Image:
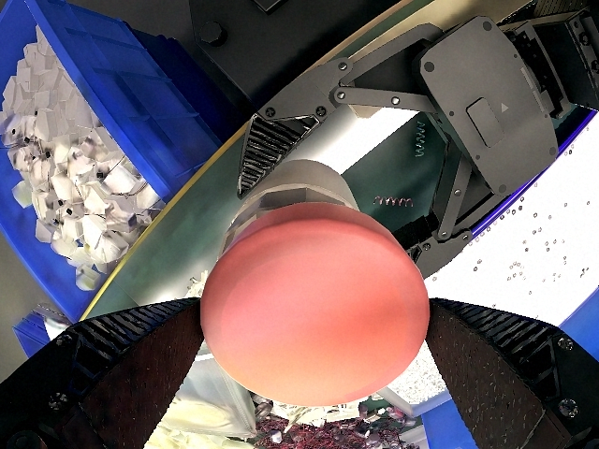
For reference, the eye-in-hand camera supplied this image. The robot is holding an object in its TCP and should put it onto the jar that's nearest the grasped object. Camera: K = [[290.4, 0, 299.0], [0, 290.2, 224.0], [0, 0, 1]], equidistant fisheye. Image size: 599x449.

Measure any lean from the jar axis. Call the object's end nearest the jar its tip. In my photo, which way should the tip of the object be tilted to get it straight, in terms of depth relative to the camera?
Toward the camera

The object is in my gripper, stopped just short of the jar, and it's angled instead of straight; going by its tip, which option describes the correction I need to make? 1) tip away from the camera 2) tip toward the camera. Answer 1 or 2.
2

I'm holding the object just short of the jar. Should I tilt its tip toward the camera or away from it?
Toward the camera.

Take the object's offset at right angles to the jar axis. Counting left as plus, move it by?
8.9 mm
